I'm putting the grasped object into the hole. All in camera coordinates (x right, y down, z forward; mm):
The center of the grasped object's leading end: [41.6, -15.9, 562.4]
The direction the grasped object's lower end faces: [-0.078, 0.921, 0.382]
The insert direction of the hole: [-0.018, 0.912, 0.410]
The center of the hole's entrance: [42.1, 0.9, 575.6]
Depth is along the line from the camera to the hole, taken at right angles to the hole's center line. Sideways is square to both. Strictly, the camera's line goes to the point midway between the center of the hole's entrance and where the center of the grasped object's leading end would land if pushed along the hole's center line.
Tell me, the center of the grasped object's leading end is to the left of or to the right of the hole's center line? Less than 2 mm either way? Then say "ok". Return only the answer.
ok
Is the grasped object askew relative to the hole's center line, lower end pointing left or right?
left
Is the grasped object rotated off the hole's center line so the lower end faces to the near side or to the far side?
near side
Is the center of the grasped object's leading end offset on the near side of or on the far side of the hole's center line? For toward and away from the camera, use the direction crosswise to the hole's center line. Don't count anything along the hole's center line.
near side
